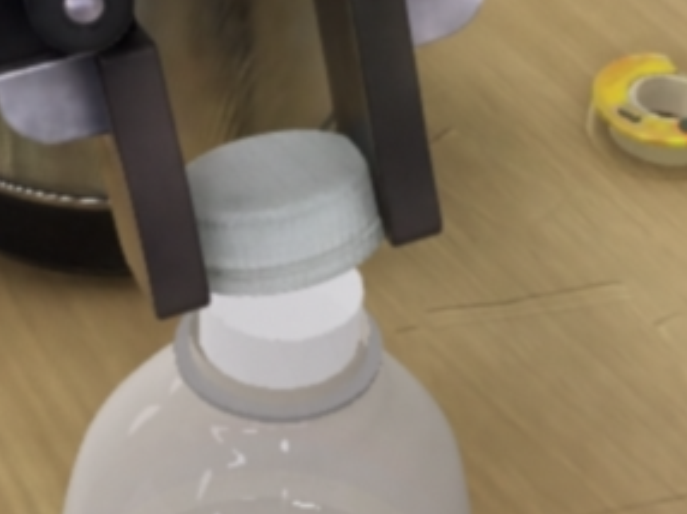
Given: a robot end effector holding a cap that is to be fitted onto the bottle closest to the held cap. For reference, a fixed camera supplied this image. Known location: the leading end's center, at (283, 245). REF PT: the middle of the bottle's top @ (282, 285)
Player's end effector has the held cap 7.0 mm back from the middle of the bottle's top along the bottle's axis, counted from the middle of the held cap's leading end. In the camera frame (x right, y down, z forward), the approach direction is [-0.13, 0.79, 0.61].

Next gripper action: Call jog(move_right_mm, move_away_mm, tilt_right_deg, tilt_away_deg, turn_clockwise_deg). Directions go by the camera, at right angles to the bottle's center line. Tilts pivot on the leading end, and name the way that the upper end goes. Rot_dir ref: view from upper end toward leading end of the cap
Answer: jog(0.1, -0.1, 14, -13, 0)
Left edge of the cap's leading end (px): (179, 263)
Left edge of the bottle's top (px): (199, 281)
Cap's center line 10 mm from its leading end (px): (269, 179)
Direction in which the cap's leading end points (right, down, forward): [0.13, 0.89, 0.43]
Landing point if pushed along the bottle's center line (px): (281, 284)
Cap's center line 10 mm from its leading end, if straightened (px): (286, 187)
